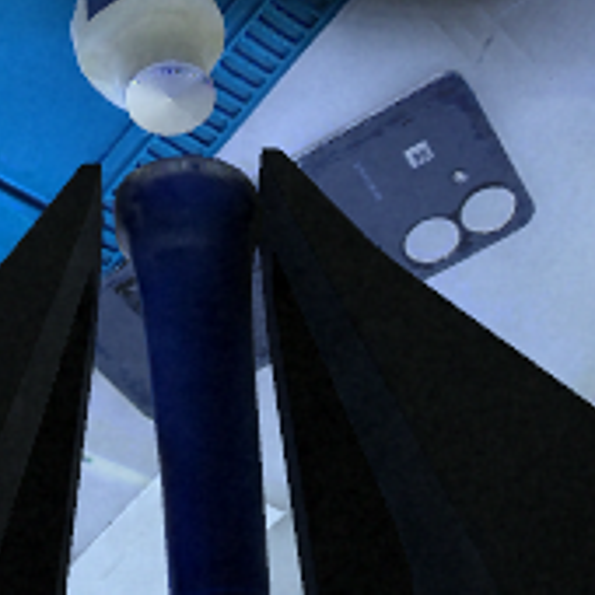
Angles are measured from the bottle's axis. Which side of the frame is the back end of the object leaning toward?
Left

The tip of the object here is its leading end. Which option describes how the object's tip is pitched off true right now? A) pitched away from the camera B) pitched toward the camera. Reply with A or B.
B

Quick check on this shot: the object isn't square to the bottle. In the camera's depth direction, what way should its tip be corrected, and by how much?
Away from the camera, 10°

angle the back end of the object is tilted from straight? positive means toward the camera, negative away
-10°
